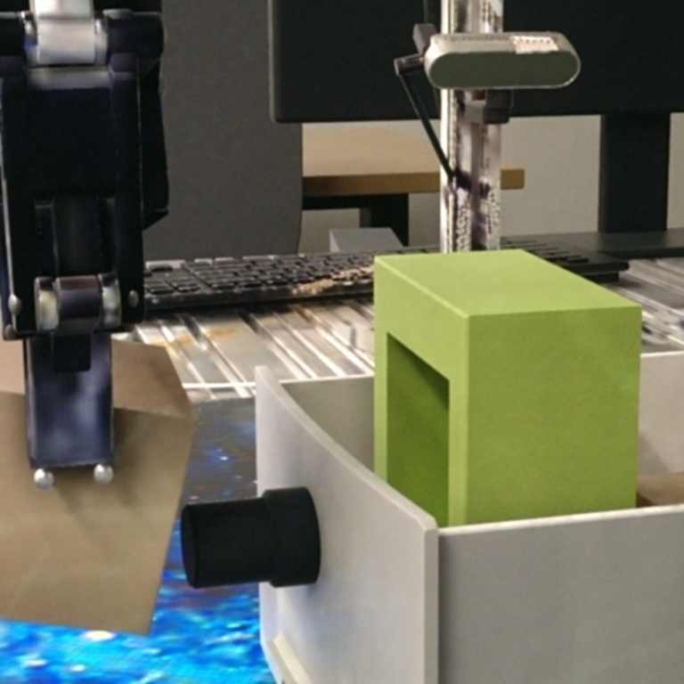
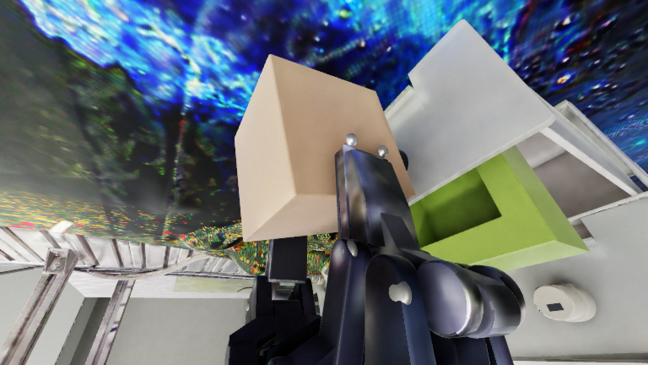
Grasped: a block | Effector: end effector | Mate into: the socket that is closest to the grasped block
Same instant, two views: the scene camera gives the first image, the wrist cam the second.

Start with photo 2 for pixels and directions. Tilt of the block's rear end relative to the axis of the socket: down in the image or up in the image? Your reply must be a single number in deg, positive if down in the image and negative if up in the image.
10
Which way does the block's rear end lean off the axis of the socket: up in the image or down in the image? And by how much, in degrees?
Down, 10°
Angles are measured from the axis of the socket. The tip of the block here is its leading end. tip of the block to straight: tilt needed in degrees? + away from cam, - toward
-8°
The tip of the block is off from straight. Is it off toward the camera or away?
away
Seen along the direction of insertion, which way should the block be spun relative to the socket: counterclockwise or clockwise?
It should be spun counterclockwise.
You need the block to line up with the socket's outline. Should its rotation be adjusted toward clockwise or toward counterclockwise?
It should be adjusted toward counterclockwise.
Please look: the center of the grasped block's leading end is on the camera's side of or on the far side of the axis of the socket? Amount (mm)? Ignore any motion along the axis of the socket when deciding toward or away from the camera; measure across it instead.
Far side, 0.4 mm
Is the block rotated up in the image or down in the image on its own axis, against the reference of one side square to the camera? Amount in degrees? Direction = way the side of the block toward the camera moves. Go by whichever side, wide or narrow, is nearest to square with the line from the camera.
Up, 32°
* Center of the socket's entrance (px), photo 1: [415, 463]
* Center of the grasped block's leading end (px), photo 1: [158, 485]
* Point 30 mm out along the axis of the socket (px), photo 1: [309, 472]
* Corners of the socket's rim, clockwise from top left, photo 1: [386, 331], [449, 380], [447, 610], [386, 534]
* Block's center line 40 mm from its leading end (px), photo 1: [6, 464]
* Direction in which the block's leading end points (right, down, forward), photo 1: [0.94, 0.16, 0.30]
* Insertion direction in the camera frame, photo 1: [0.97, -0.06, 0.23]
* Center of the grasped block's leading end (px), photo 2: [356, 167]
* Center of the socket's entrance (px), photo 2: [436, 194]
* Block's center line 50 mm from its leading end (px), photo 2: [273, 159]
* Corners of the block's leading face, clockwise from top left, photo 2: [376, 90], [417, 195], [340, 232], [320, 149]
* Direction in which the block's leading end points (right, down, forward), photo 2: [0.83, 0.03, 0.56]
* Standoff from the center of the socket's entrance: 71.1 mm
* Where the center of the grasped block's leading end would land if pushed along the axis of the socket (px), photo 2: [435, 193]
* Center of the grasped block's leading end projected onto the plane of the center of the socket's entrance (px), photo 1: [416, 465]
